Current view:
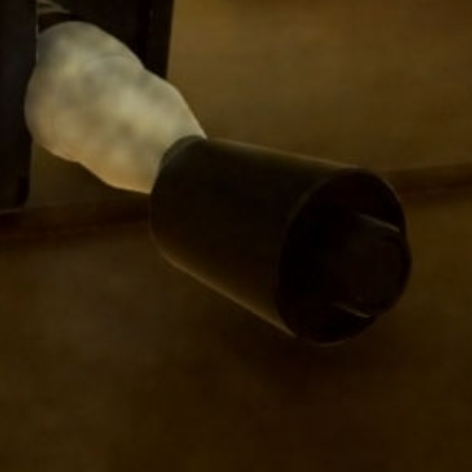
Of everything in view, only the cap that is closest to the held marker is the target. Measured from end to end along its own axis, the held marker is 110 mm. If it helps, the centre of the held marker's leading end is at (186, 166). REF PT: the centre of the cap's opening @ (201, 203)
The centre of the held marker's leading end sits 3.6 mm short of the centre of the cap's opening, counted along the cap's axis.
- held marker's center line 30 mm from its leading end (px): (59, 78)
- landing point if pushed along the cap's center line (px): (205, 173)
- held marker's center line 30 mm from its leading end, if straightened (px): (51, 119)
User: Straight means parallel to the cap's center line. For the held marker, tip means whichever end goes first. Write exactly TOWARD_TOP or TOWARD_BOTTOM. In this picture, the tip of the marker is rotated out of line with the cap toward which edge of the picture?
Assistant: TOWARD_BOTTOM
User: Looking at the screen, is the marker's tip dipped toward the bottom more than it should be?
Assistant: Yes
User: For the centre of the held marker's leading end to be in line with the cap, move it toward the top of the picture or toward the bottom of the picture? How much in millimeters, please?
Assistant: down, 3.3 mm
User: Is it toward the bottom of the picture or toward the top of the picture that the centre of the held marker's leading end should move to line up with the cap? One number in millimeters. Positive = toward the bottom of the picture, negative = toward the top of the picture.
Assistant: 3.3
